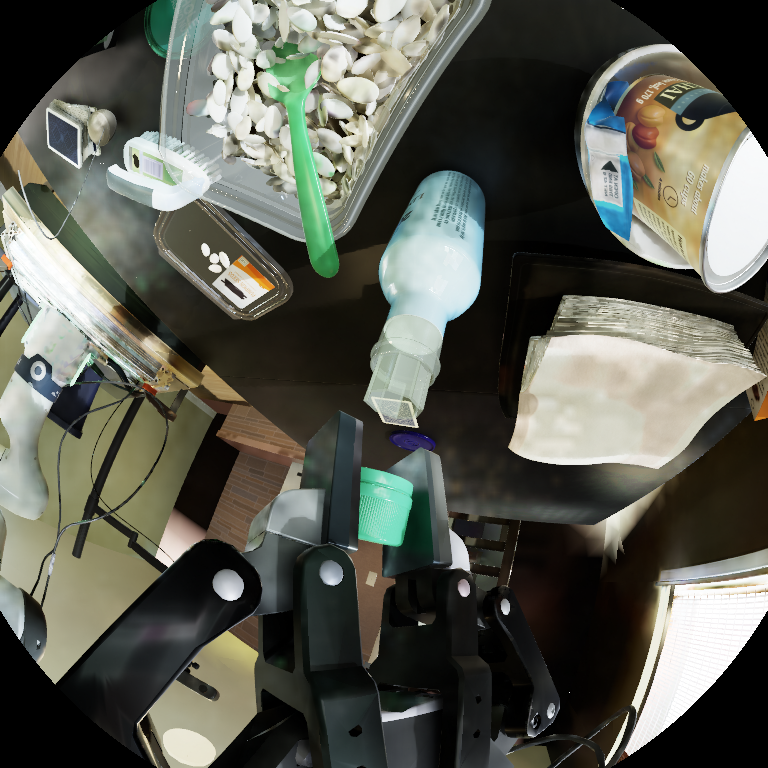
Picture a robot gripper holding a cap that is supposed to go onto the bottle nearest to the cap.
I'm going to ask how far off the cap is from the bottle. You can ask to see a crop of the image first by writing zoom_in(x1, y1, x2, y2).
zoom_in(240, 320, 490, 570)
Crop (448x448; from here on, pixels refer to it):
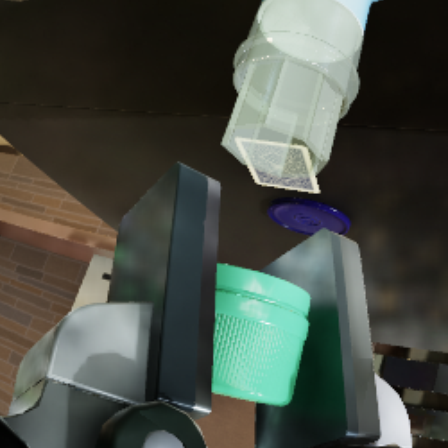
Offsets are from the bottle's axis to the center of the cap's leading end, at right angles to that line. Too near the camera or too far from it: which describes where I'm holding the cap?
Too near the camera.
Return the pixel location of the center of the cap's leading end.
[236, 284]
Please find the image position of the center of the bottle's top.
[273, 152]
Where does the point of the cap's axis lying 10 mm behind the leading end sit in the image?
[222, 341]
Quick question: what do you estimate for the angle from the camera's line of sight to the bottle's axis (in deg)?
64
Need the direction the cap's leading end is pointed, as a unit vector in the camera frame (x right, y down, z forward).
[0.20, -0.84, 0.50]
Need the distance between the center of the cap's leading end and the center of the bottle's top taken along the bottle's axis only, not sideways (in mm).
26.2
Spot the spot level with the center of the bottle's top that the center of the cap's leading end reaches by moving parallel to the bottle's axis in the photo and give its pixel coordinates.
[276, 149]
